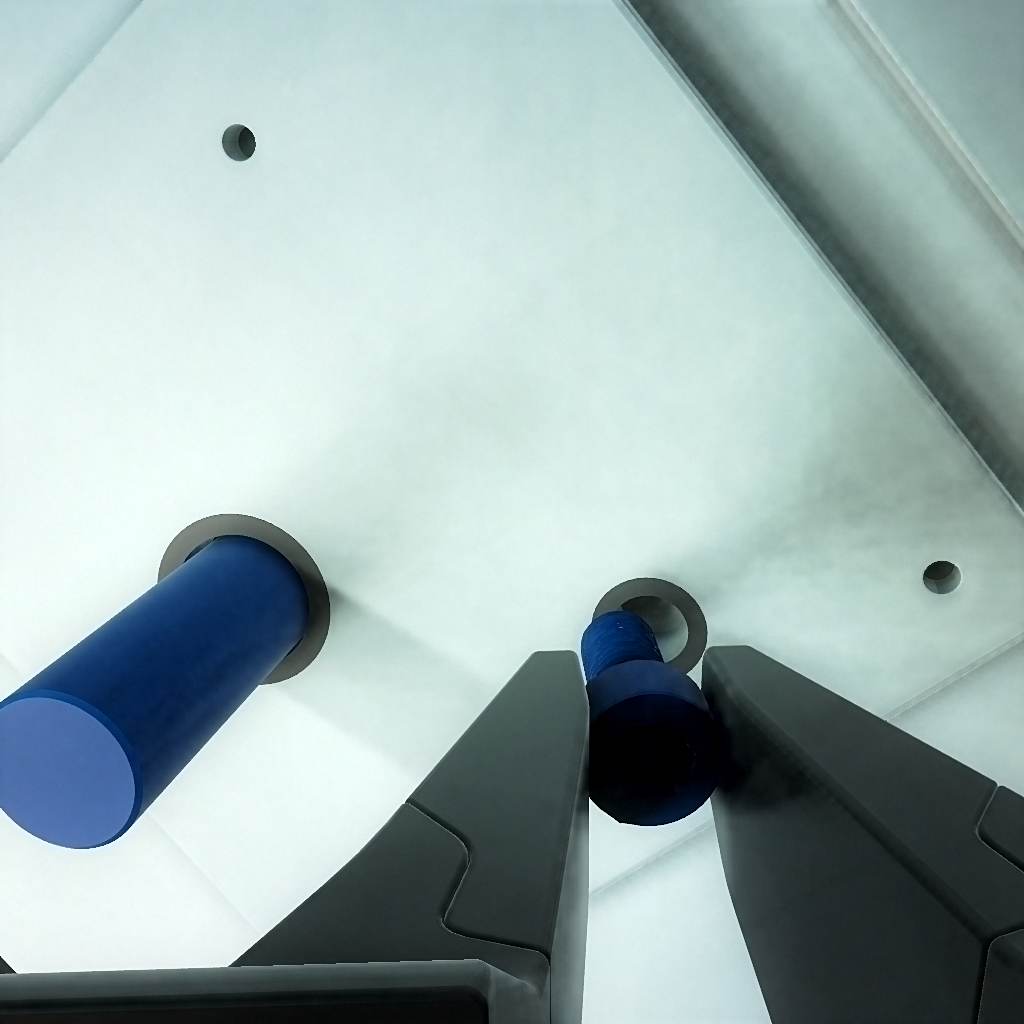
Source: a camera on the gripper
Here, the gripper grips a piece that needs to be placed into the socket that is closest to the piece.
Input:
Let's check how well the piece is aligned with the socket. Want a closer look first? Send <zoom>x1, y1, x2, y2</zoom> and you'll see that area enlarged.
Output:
<zoom>480, 530, 760, 810</zoom>
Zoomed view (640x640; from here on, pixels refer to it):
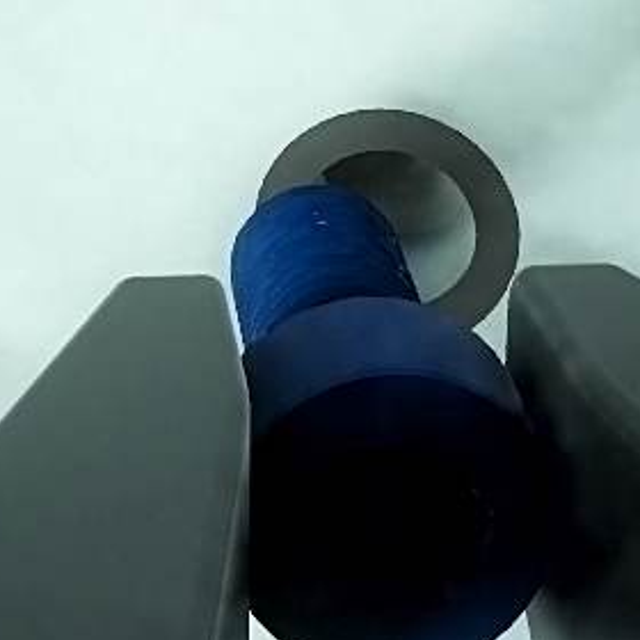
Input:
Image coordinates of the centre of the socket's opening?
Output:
(385, 233)
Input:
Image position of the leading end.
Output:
(313, 260)
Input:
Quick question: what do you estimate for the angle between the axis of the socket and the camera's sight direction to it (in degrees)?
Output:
24°
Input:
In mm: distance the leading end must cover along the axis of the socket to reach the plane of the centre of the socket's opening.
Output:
5.6 mm
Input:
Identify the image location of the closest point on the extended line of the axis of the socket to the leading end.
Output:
(374, 281)
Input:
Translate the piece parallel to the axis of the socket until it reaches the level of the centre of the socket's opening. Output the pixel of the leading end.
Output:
(326, 213)
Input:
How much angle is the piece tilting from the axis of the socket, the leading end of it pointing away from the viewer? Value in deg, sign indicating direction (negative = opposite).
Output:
7
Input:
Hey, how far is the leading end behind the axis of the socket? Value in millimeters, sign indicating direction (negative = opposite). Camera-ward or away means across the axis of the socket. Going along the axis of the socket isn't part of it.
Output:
-0.2
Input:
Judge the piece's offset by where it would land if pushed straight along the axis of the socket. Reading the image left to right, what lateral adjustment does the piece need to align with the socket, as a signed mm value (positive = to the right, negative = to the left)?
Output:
+3.0 mm
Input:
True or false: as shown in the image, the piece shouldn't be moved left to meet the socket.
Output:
True
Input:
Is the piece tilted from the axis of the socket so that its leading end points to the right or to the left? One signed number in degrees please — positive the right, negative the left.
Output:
-12
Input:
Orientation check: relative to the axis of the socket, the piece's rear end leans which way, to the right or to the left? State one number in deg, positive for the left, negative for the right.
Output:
-12
